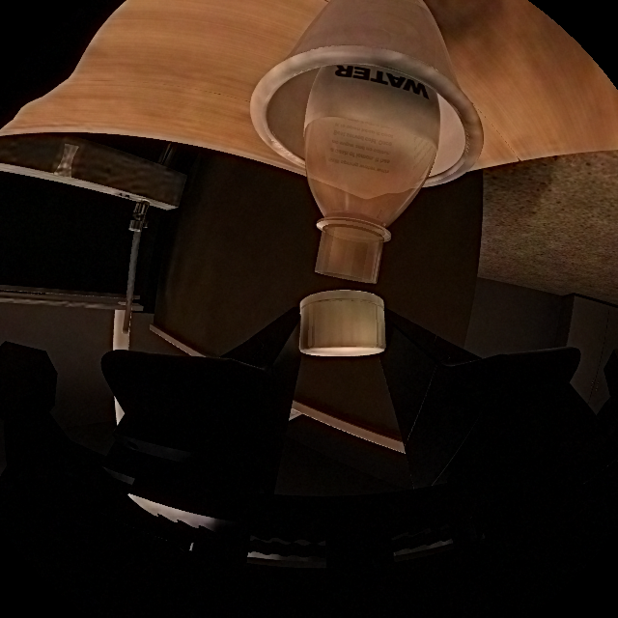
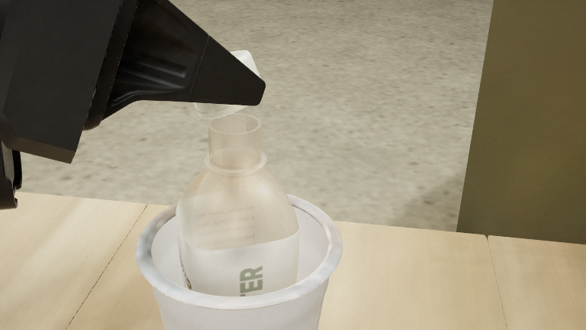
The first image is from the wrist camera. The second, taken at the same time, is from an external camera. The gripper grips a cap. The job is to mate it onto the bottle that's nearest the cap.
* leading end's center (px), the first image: [341, 303]
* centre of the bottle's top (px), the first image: [345, 277]
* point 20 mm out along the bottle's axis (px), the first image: [335, 327]
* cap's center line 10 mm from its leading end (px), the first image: [342, 329]
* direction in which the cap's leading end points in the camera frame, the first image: [0.02, -0.96, 0.27]
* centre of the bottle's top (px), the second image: [234, 123]
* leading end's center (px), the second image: [232, 102]
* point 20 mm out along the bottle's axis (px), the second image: [233, 82]
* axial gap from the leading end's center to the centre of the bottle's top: 10.4 mm
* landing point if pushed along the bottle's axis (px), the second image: [233, 123]
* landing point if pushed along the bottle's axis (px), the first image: [346, 277]
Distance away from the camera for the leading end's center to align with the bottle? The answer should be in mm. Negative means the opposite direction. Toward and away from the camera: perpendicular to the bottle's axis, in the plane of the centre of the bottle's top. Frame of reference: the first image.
+0.6
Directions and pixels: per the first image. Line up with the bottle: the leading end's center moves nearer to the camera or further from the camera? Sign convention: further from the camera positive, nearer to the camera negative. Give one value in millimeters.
+0.6
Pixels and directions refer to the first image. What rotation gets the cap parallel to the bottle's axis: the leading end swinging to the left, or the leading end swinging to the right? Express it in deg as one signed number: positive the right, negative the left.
+12
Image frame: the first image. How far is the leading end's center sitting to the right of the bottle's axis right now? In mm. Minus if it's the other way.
+0.5
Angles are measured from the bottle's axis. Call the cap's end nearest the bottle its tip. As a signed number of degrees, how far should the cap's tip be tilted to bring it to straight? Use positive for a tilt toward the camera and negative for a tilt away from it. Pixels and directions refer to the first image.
+19°
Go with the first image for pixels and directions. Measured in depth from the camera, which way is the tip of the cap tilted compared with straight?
Away from the camera
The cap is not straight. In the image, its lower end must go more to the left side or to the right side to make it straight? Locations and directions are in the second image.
left
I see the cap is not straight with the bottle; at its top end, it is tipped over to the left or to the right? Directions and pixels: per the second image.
It is tipped to the left.
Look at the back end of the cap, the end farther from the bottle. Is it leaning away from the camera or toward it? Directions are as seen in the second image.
Away
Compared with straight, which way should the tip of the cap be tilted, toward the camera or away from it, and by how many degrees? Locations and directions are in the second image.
Away from the camera, 5°
